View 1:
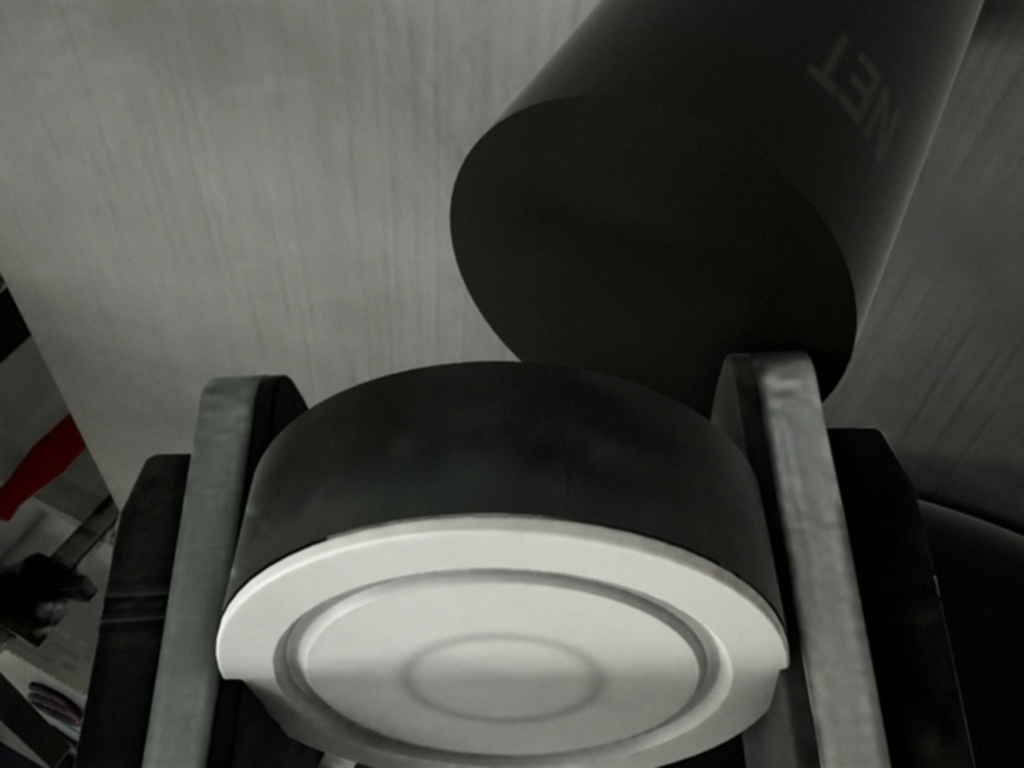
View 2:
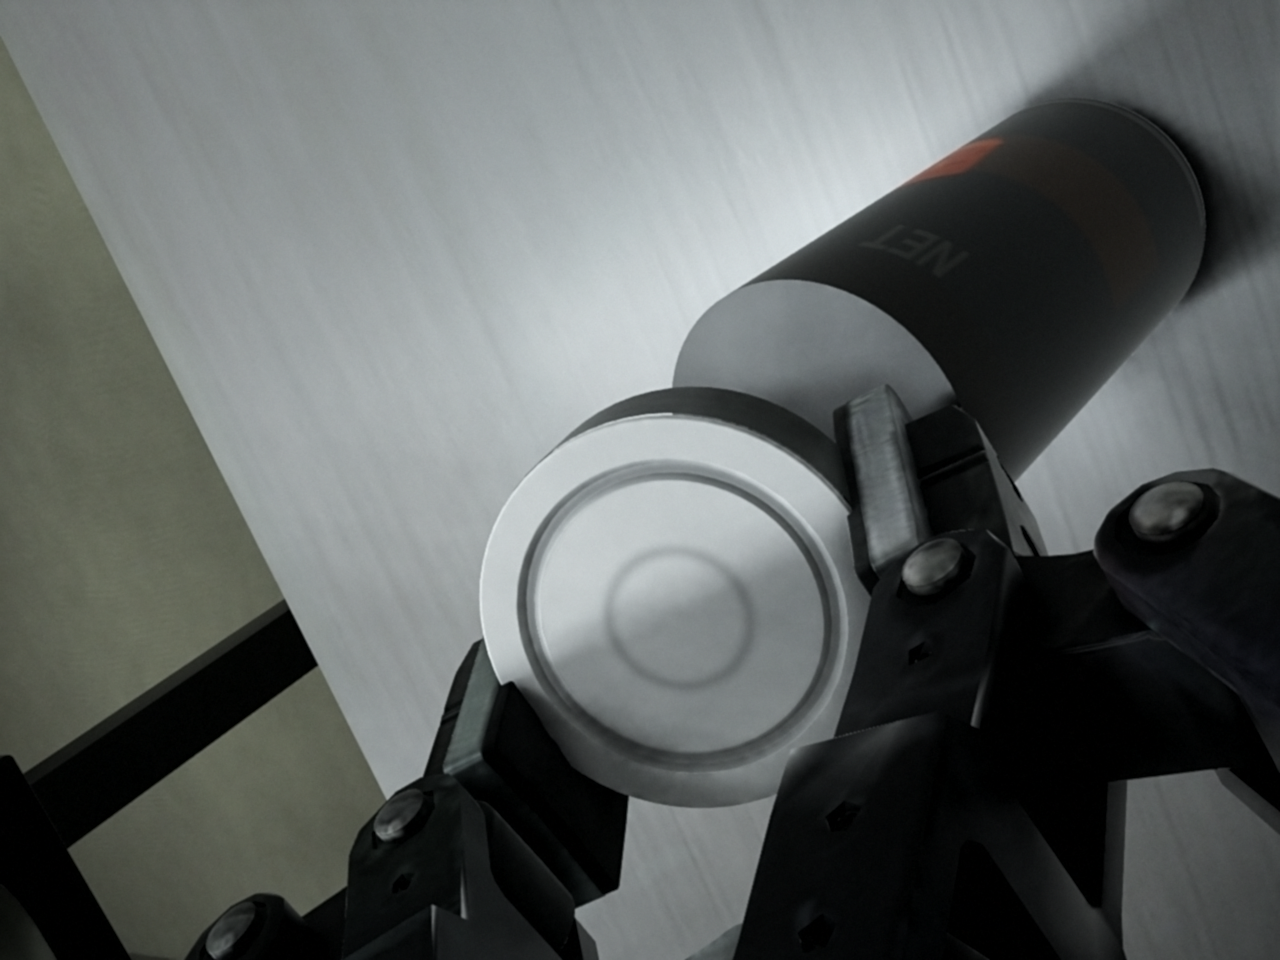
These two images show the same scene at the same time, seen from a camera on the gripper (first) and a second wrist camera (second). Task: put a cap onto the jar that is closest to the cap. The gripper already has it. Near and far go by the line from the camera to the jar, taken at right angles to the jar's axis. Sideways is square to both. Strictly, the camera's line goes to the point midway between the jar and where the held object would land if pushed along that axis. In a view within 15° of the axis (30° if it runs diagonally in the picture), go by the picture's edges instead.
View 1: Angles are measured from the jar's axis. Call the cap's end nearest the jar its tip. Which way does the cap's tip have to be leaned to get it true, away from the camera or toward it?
Toward

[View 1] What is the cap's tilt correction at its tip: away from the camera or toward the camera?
The tip needs 8.6° toward the camera.

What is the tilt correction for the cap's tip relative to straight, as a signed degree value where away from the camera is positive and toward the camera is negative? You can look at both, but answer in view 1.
-8.6°

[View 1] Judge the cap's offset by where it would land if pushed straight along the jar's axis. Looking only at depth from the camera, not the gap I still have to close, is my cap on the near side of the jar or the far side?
It's on the far side.

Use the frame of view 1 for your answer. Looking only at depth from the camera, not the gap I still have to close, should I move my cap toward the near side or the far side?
Toward the near side.

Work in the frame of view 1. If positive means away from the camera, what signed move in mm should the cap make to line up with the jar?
-3.1 mm

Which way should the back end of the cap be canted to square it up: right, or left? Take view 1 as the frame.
It should be canted left.

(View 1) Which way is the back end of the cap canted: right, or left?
It's canted right.

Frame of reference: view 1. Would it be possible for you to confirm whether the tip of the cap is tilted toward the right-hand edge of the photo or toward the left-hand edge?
It is tilted toward the left-hand edge.
